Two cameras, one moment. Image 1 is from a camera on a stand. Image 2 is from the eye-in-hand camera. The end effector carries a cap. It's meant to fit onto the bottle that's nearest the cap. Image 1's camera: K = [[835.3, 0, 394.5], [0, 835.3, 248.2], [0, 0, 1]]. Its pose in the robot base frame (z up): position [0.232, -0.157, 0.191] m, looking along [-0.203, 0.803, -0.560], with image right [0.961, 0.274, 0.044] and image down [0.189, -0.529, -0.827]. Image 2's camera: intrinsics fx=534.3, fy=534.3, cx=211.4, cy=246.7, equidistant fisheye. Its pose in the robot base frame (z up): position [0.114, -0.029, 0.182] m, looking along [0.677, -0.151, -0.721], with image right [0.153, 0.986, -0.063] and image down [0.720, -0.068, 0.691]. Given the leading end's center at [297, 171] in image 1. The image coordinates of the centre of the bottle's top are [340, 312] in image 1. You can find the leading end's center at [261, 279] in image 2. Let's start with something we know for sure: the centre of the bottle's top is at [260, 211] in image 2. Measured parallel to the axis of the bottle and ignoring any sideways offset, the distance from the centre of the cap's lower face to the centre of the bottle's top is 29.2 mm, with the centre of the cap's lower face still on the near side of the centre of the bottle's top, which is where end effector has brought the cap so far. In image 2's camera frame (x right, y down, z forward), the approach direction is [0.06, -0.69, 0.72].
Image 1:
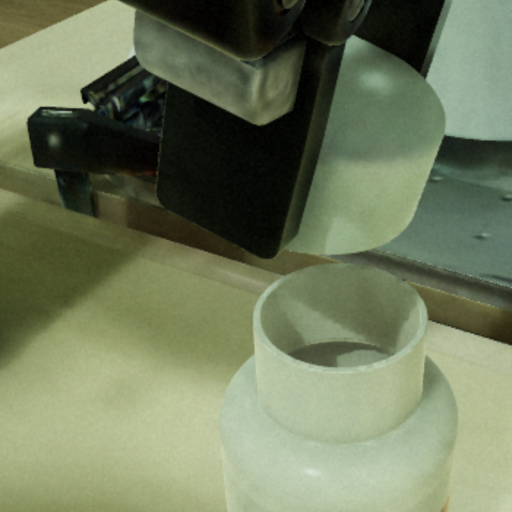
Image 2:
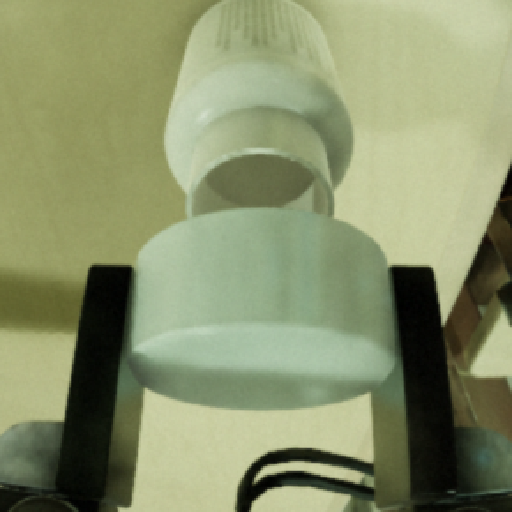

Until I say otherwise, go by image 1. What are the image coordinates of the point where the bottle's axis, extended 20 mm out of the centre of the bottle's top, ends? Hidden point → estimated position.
[341, 226]
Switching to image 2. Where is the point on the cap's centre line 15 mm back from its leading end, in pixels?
[261, 360]
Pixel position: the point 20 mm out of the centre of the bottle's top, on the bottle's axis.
[260, 275]
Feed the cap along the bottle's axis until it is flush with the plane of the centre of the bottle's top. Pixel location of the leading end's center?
[260, 180]
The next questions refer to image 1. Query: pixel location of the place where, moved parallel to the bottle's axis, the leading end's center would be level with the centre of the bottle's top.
[300, 300]
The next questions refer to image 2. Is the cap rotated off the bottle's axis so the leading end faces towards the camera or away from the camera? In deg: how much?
towards, 15°
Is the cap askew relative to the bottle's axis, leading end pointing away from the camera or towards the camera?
towards
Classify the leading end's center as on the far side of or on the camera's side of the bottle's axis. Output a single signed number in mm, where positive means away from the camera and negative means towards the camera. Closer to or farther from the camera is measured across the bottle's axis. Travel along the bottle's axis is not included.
-9
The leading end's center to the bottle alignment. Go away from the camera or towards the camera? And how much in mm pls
away, 9 mm
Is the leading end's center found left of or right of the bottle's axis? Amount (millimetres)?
0 mm
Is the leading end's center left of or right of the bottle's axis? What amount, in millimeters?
0 mm
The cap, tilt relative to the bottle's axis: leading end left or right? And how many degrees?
0°
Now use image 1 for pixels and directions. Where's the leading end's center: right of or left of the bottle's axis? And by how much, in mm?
left, 8 mm
